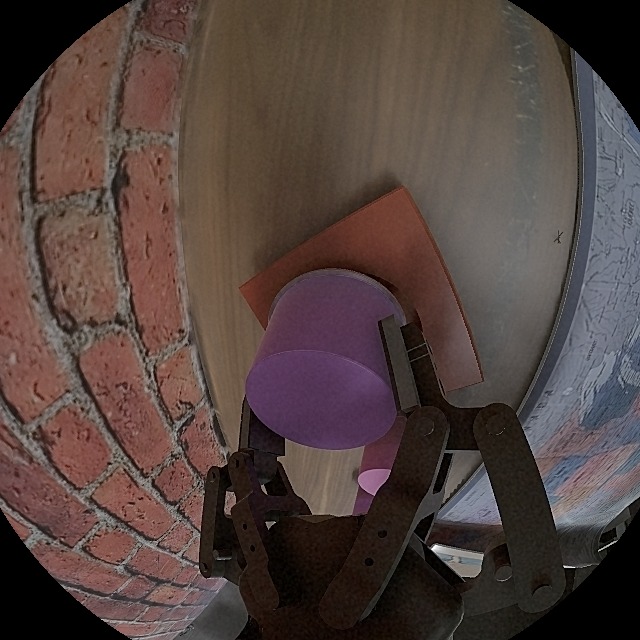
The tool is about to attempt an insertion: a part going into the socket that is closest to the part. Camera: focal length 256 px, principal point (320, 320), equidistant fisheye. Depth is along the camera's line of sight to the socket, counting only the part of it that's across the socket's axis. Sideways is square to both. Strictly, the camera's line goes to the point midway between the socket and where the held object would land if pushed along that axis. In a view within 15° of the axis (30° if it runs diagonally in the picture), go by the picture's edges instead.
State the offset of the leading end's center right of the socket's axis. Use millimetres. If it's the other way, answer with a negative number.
-10.0
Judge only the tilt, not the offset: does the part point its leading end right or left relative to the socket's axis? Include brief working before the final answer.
Leading end at (336, 334)
50 mm back along its center line: (319, 406)
If it were straight, that would be at (293, 394)
The difference has a component of 27.7 px right
At about 2.56 px/mm, that's 27.7 / 2.56 = 10.8 mm
Its rear end leans asin(10.8 / 50) = 12° that way, so its leading end points left
Answer: Left
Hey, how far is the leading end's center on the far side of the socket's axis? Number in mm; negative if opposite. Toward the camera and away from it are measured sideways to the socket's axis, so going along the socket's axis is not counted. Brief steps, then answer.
Leading end at (336, 334), socket at (356, 336)
Gap along the axis ≈ 13.3 mm
Pushed straight in, it lands at (343, 323)
Its miss has a component of 4.7 px toward the camera
Scale that way ≈ 1.44 px/mm
Offset = 4.7 / 1.44 = 3.3 mm
Answer: -3.3
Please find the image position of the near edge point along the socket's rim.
(390, 282)
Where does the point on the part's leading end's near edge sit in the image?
(369, 276)
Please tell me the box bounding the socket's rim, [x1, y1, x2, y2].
[296, 271, 422, 388]
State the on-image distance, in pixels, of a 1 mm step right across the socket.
1.7
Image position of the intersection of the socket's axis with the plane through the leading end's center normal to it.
(349, 348)
